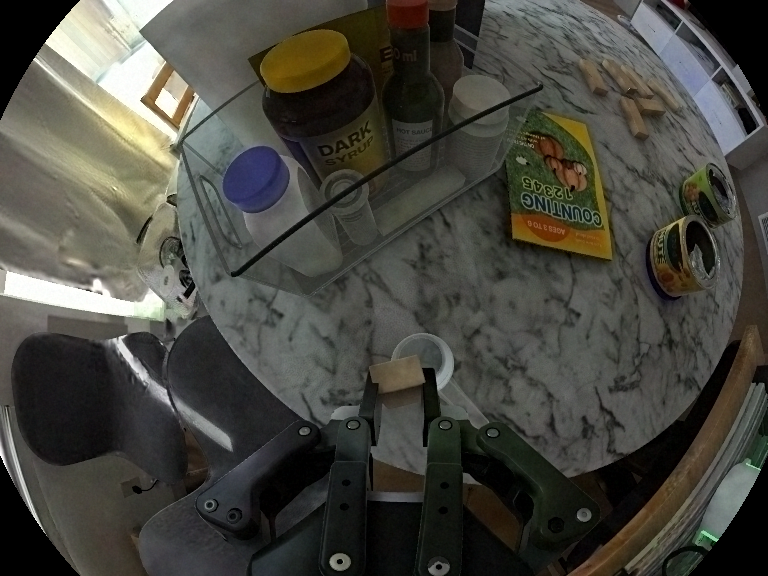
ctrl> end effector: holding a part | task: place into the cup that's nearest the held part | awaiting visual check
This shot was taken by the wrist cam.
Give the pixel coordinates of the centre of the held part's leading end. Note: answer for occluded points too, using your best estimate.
[402, 395]
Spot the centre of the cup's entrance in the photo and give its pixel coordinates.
[422, 364]
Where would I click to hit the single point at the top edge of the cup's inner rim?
[422, 334]
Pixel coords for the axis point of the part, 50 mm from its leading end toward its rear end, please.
[399, 384]
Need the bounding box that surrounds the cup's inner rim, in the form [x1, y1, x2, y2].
[392, 334, 452, 394]
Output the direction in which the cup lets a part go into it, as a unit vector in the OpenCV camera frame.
[0.10, 0.16, 0.98]
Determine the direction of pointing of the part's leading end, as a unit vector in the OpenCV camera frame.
[0.09, 0.48, 0.87]
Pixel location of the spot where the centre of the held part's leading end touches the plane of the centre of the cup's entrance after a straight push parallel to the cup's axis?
[402, 394]
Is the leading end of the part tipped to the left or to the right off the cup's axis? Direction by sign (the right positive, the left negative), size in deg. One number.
0
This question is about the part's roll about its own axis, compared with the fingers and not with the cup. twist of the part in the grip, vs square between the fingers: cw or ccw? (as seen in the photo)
ccw
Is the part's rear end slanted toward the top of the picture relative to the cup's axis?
yes
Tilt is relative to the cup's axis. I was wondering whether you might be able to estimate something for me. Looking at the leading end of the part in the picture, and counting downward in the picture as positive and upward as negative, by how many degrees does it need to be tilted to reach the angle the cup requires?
-20°
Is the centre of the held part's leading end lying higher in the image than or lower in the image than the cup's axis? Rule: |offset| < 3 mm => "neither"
lower
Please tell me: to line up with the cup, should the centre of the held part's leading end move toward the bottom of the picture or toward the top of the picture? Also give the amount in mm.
up, 22.5 mm
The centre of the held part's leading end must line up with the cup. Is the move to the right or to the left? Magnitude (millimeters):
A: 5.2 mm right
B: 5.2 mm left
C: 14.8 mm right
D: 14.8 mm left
C
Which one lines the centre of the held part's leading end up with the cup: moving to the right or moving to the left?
right
